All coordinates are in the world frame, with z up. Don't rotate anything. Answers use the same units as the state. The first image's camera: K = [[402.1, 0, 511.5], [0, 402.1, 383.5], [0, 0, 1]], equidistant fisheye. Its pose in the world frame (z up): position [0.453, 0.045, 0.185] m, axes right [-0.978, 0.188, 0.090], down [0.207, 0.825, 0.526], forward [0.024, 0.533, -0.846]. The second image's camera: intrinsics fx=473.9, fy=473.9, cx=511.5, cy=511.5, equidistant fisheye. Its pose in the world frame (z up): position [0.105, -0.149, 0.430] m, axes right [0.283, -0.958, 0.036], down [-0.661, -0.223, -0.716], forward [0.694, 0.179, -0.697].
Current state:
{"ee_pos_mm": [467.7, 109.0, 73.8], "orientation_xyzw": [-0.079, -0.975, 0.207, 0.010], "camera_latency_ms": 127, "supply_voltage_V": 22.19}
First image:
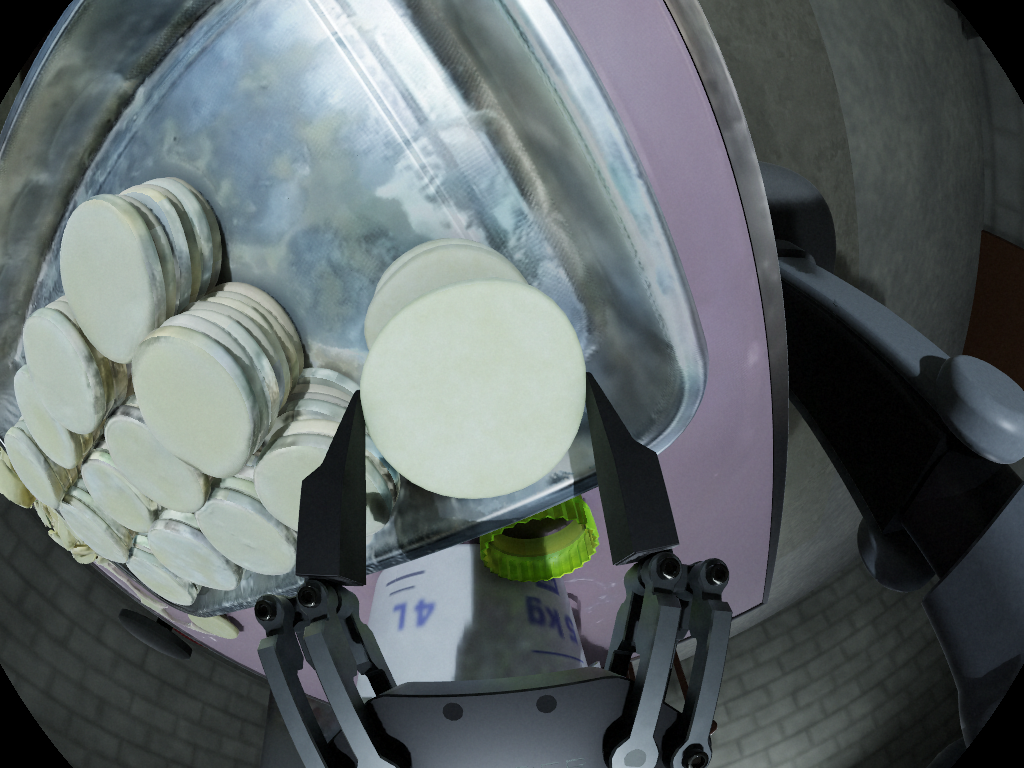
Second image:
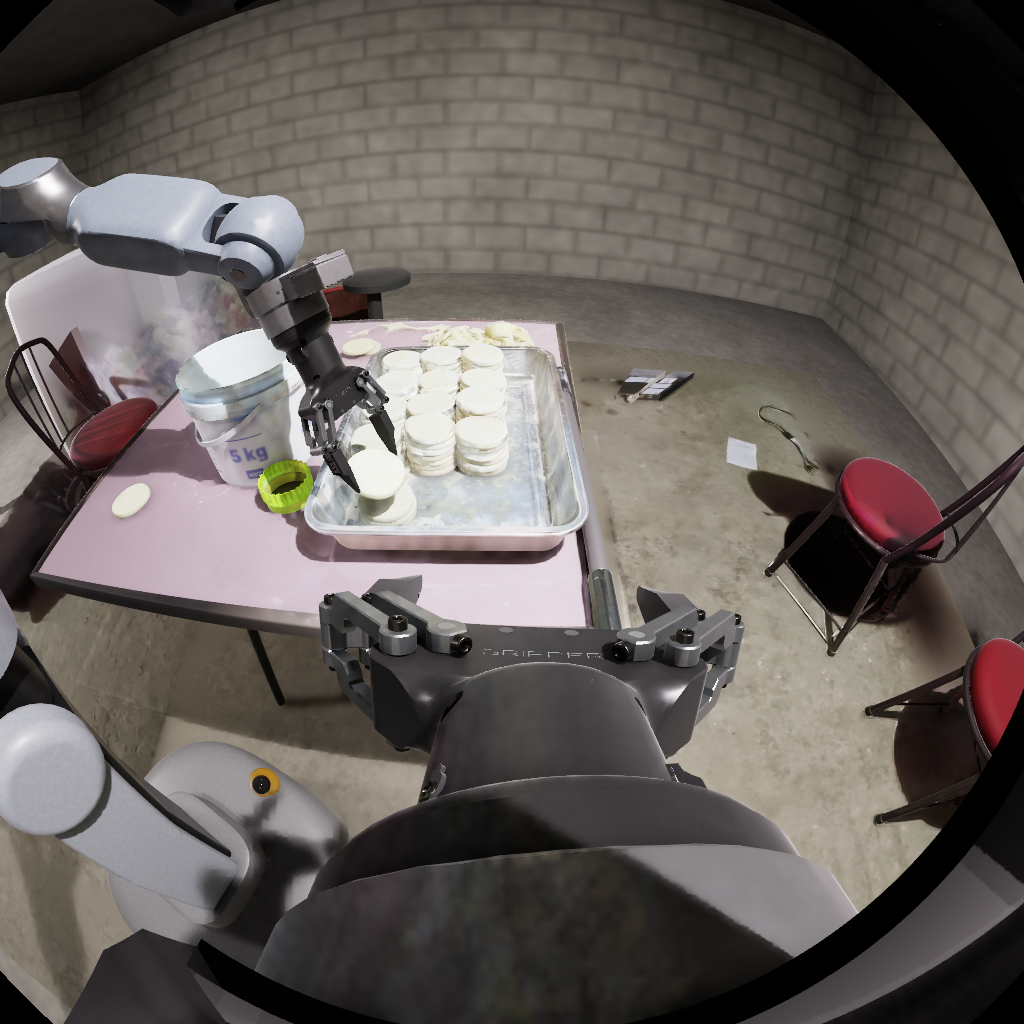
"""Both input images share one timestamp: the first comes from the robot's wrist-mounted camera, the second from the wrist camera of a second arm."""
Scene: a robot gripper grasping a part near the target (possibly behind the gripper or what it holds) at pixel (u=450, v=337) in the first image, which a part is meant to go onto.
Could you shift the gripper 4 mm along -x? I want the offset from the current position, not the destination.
[-4.0, 0.0, 0.0]
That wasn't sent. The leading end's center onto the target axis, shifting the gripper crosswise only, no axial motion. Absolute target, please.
[477.3, 106.7, 73.8]
